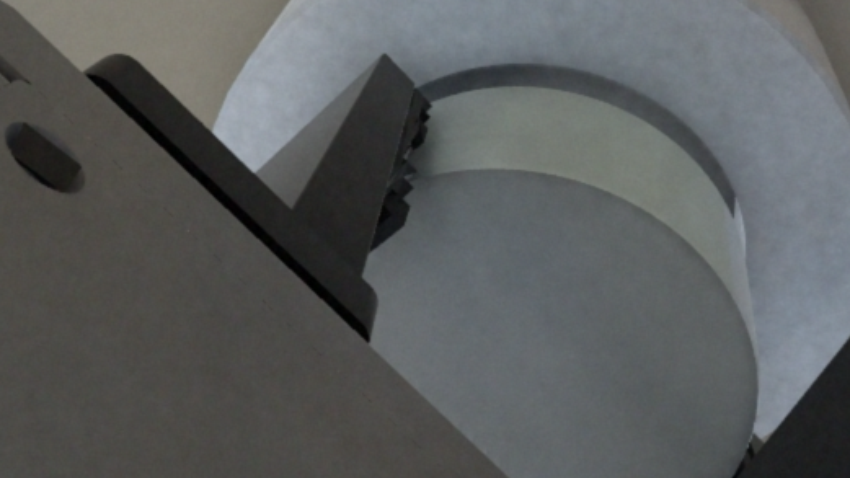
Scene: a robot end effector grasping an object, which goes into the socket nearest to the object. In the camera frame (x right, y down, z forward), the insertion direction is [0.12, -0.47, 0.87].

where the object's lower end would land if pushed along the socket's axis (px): (528, 257)
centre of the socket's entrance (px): (527, 257)
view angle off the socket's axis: 34°
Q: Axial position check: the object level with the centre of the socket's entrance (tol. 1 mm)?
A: no
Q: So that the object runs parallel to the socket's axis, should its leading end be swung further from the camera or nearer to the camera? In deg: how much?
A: 4° nearer
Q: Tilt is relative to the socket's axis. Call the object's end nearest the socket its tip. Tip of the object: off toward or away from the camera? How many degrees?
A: Away, 4°
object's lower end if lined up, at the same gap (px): (524, 286)
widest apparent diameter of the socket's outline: 426 px
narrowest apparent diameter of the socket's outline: 352 px
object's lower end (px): (525, 286)
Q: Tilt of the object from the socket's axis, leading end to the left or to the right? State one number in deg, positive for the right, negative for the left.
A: 2
